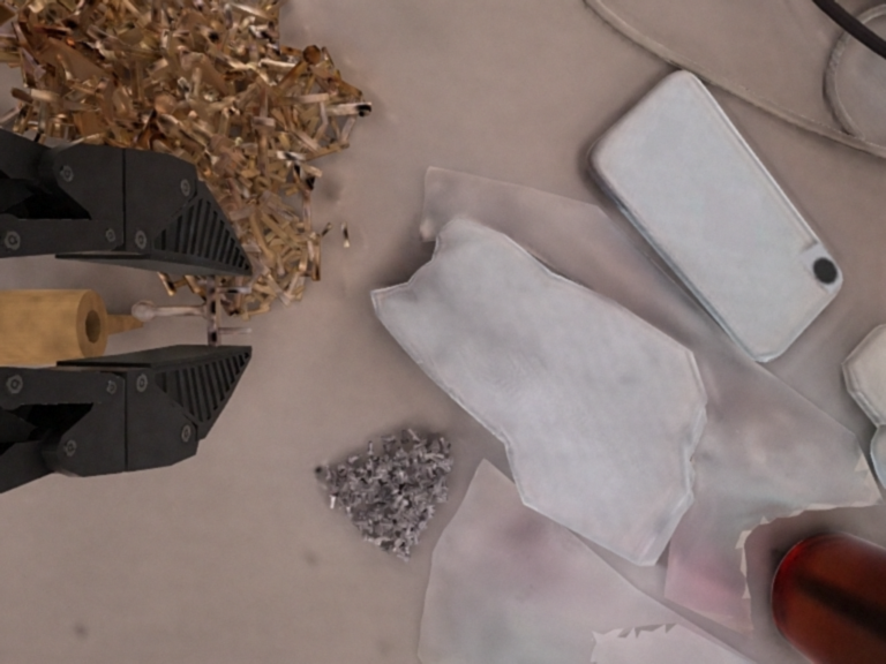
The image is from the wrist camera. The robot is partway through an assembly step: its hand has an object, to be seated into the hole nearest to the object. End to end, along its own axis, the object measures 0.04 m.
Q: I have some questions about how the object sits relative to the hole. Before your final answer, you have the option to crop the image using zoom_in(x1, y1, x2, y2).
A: zoom_in(50, 240, 230, 420)
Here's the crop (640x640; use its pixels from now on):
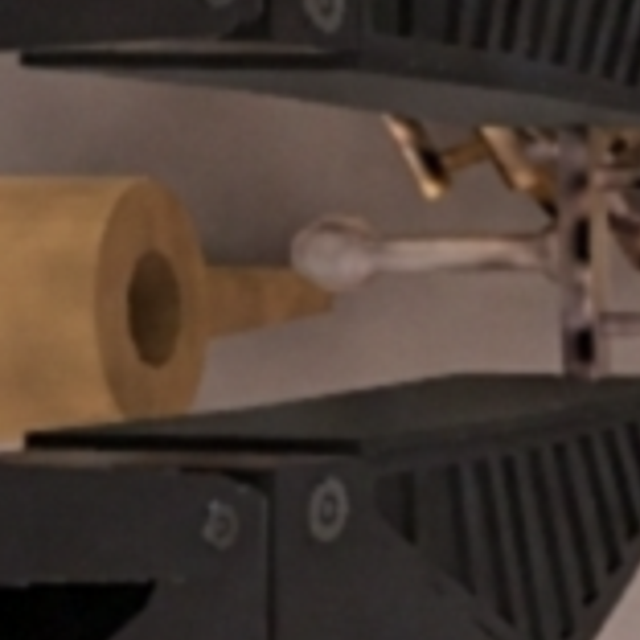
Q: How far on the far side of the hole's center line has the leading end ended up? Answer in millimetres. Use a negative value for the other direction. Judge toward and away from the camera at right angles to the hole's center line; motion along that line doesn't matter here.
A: 6.0
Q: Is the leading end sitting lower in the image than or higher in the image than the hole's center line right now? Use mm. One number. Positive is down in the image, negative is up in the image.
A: -5.2
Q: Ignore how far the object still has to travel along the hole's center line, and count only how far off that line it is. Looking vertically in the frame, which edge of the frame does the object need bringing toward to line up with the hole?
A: The bottom edge
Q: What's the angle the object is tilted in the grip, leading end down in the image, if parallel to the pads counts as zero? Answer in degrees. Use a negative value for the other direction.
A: 1
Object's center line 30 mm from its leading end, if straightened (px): (616, 250)
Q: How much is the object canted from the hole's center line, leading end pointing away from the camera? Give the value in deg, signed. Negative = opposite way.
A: 1
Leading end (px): (299, 254)
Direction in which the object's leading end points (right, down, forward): [-0.99, 0.02, -0.17]
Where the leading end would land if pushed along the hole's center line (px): (179, 255)
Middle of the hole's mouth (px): (155, 308)
